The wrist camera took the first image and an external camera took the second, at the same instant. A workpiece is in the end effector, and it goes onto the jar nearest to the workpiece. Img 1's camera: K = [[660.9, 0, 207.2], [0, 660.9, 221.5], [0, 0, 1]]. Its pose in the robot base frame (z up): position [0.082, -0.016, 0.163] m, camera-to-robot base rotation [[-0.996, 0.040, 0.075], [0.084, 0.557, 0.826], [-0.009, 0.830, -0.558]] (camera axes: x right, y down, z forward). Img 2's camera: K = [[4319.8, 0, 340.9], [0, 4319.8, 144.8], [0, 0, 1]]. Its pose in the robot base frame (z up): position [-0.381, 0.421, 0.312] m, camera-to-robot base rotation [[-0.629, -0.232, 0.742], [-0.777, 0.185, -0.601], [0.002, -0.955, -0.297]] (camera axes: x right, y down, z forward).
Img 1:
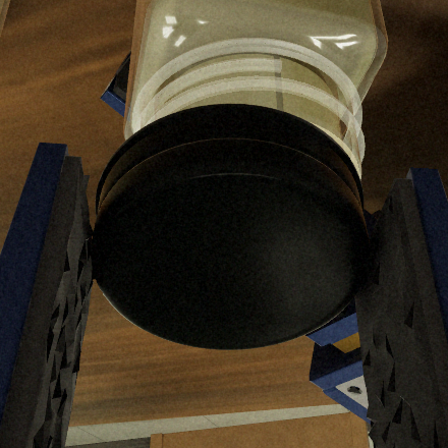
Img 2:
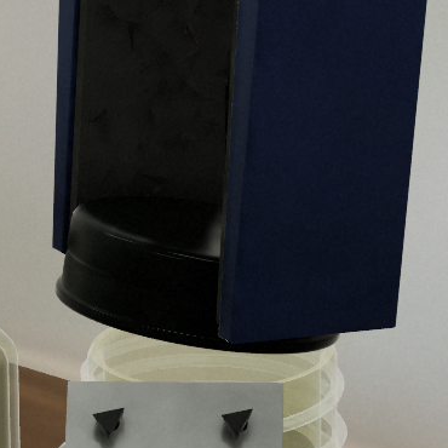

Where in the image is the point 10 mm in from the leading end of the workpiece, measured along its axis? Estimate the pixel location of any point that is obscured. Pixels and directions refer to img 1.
(229, 259)

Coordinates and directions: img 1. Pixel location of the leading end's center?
(228, 212)

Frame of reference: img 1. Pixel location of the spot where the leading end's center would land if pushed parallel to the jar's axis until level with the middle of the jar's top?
(228, 190)

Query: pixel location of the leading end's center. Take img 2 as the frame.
(197, 314)

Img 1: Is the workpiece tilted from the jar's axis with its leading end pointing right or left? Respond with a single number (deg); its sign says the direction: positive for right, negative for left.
0

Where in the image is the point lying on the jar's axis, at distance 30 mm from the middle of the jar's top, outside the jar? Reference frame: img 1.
(254, 367)

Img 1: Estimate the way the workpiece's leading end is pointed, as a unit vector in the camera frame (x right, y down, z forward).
[0.01, -0.70, 0.71]

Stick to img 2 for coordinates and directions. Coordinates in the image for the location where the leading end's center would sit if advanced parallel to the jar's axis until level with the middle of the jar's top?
(197, 342)

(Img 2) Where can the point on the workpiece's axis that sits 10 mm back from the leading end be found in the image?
(208, 247)

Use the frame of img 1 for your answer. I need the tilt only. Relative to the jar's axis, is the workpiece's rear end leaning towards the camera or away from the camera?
towards

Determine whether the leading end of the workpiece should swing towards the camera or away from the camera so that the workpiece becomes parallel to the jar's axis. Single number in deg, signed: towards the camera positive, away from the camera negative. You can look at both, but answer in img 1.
12

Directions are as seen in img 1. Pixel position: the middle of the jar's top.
(248, 188)

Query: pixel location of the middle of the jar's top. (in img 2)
(212, 348)

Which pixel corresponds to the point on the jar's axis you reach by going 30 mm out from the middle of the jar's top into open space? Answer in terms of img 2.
(210, 148)

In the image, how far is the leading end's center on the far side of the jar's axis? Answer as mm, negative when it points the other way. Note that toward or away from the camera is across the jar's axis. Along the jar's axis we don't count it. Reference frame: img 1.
0.4

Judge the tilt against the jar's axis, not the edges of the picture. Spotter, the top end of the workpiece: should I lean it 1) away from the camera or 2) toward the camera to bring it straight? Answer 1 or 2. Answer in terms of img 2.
2

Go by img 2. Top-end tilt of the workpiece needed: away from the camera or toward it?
The top end needs tilting 6° toward the camera.
